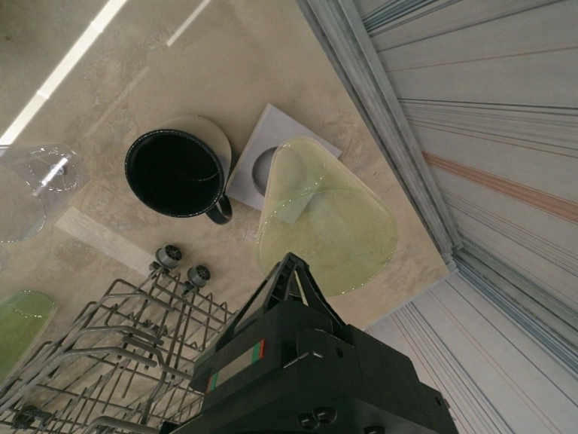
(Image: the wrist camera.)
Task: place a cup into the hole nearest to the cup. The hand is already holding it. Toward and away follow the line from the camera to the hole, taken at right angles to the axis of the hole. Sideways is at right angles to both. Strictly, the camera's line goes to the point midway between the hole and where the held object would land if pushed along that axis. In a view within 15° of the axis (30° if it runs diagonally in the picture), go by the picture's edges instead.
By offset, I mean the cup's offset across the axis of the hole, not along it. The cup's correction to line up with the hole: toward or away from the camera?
Away

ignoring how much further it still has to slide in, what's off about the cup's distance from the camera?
it's too close

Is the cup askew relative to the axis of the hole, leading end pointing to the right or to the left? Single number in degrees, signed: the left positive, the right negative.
-7

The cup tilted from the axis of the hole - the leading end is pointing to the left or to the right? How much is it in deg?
Right, 7 deg

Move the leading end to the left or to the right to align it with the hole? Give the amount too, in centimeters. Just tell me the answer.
Left, 2.5 cm
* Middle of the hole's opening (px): [280, 175]
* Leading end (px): [299, 164]
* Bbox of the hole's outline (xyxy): [251, 146, 307, 200]
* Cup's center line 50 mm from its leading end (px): [306, 184]

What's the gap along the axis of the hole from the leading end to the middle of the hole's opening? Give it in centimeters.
Hard to tell from this far: roughly 1.8 to 4.7 cm. A closer look would settle it.
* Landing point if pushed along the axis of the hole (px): [295, 159]
